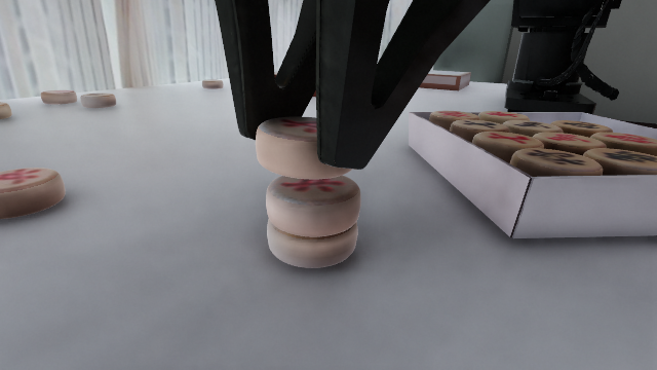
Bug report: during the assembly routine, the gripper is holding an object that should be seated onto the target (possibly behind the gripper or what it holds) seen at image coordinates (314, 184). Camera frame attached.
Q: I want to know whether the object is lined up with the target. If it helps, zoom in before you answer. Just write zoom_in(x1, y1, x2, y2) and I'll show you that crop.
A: zoom_in(210, 80, 390, 260)
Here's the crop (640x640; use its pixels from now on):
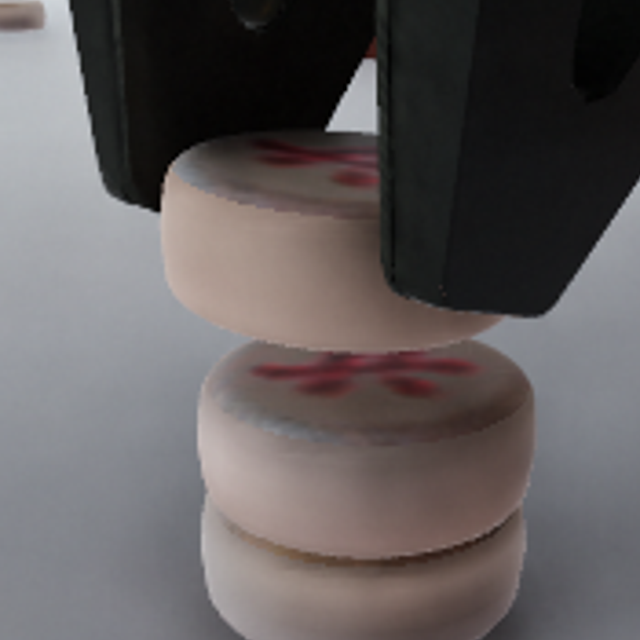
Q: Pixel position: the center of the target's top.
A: [369, 370]
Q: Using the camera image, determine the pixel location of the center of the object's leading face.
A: [343, 295]
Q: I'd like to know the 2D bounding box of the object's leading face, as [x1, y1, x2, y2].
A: [166, 243, 516, 361]
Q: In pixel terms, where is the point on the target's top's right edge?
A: [532, 371]
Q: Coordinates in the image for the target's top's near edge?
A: [370, 440]
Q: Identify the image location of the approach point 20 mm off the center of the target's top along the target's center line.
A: [372, 112]
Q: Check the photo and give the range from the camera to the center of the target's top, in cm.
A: 9.6 cm
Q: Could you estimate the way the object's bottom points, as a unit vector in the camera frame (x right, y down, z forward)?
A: [-0.07, 0.92, 0.38]
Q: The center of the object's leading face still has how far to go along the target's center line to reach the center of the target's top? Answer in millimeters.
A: 6.7 mm
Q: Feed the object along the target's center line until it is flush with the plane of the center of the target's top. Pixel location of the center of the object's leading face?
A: [343, 378]
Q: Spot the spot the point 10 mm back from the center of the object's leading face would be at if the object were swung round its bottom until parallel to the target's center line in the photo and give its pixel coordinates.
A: [344, 162]
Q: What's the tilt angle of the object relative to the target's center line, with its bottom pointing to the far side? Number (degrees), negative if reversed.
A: 1
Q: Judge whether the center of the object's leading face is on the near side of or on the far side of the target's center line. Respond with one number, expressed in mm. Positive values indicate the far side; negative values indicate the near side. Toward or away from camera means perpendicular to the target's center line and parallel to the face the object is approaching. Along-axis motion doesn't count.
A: -1.7
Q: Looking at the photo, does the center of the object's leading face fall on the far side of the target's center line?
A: no
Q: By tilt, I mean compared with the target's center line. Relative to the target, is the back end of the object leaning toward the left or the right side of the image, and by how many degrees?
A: Toward the right side, 3 degrees
